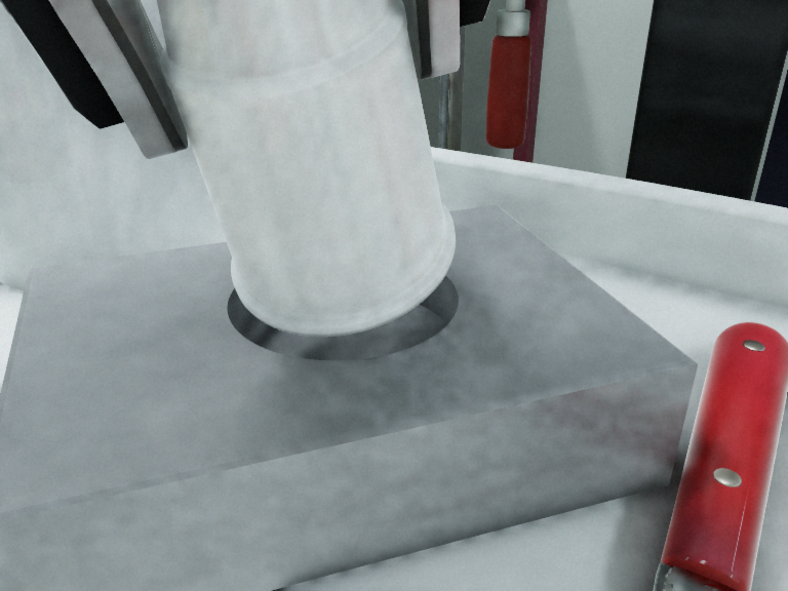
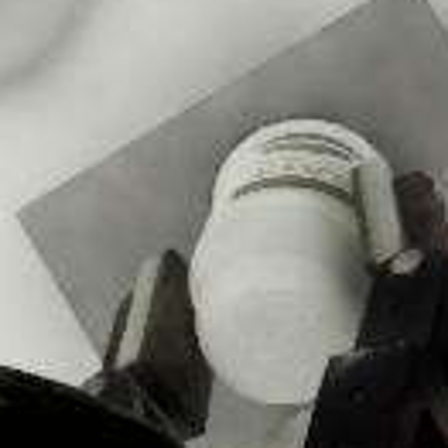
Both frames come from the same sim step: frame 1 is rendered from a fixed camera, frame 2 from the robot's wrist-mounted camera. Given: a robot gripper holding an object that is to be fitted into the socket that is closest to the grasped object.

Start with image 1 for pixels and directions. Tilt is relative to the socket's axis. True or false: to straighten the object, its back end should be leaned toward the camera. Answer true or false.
false
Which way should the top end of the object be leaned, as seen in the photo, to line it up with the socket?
Right
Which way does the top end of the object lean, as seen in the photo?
Left
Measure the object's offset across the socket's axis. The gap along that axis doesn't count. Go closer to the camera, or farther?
Farther.
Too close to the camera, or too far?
Too close.
